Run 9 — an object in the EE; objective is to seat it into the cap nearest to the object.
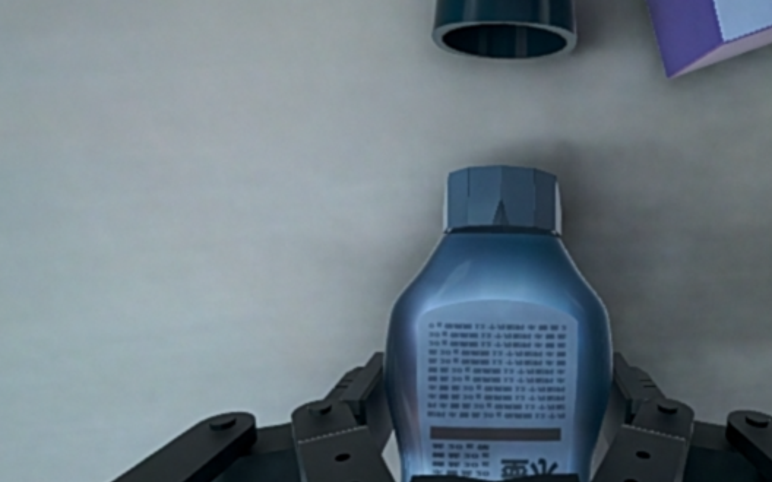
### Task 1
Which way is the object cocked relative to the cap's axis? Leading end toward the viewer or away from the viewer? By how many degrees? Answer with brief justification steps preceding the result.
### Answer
If it were straight, the object would be seen about 91° from end-on
It's seen about 75° from end-on
Its back end leans 91 - 75 = 16° toward the viewer, so its leading end points away from the viewer
=> Away, 16°

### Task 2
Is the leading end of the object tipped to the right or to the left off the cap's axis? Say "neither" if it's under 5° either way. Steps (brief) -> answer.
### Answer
Leading end at [502, 181]
50 mm back along its center line: [499, 347]
If it were straight, that would be at [501, 337]
The difference has a component of 1.6 px to the left
At about 3.19 px/mm, that's 1.6 / 3.19 = 0.5 mm
Its back end leans asin(0.5 / 50) = 1° that way, so its leading end points to the right
=> neither

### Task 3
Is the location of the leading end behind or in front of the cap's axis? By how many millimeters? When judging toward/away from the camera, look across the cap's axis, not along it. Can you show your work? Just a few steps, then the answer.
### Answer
Leading end at [502, 181], cap at [504, 43]
Gap along the axis ≈ 37.4 mm
Pushed straight in, it lands at [504, 45]
Its miss has a component of 2.6 px away from the viewer
Scale that way ≈ 0.99 px/mm
Offset = 2.6 / 0.99 = 2.6 mm
=> Behind, 2.6 mm

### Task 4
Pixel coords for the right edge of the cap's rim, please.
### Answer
[567, 45]

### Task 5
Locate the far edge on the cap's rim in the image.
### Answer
[504, 58]
